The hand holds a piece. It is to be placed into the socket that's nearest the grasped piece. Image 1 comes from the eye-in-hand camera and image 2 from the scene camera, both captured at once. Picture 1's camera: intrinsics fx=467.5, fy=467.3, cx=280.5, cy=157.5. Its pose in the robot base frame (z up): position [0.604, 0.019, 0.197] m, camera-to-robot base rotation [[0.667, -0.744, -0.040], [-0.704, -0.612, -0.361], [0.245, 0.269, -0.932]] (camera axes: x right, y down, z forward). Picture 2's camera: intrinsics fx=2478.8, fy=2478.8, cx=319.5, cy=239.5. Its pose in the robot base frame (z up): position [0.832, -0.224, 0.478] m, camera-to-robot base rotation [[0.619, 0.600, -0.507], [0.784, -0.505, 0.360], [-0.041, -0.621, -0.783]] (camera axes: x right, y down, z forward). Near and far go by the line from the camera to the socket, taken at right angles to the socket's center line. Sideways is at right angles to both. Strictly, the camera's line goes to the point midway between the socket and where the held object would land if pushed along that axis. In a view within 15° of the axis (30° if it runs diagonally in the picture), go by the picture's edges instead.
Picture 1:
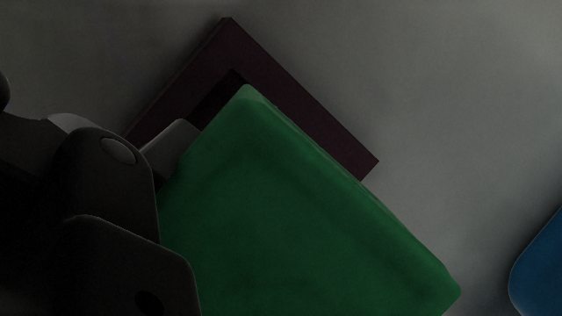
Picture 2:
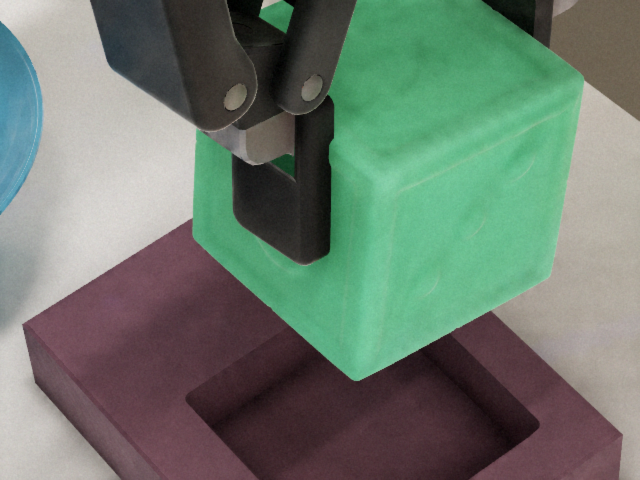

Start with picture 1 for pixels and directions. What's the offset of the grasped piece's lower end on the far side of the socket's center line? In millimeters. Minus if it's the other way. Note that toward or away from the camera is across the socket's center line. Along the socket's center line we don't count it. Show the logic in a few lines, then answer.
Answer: Picture 1: leading end at (254,214), socket at (237,170)
Picture 2: leading end at (370,259), socket at (361,410)
Let g be the gap along the axis, d the offset away from picture 1's camera, and s the offset to the right in picture 1
s ≈ -1.6 mm
In picture 1 it looks 13.4 mm out along the axis: 0.33 g + 0.94 d + 0.01 s = 13.4
In picture 2 it looks 31.1 mm out along the axis: 0.57 g - 0.21 d - 0.8 s = 31.1
Solving: g = 51.0 mm, d = -3.6 mm
Final answer: -3.6
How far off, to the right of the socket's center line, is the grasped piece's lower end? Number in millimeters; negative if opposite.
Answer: -1.6
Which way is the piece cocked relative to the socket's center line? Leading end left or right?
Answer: Right
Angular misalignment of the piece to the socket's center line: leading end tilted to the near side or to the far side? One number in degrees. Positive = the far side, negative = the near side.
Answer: 8
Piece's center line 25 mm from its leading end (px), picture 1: (254,249)
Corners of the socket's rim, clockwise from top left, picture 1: (232,65), (335,160), (242,263), (129,182)
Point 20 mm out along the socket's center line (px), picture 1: (246,187)
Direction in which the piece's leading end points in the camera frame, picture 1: [-0.06, -0.21, 0.98]
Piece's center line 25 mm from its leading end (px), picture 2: (378,166)
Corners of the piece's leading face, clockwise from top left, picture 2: (187,239), (384,144), (554,279), (354,388)
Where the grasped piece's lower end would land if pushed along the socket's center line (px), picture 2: (376,400)
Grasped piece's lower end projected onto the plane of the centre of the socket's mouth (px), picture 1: (229,164)
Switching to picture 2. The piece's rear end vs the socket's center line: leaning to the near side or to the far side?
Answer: Far side
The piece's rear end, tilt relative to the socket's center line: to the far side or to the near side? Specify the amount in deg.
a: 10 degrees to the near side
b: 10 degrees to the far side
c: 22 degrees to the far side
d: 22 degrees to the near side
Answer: b
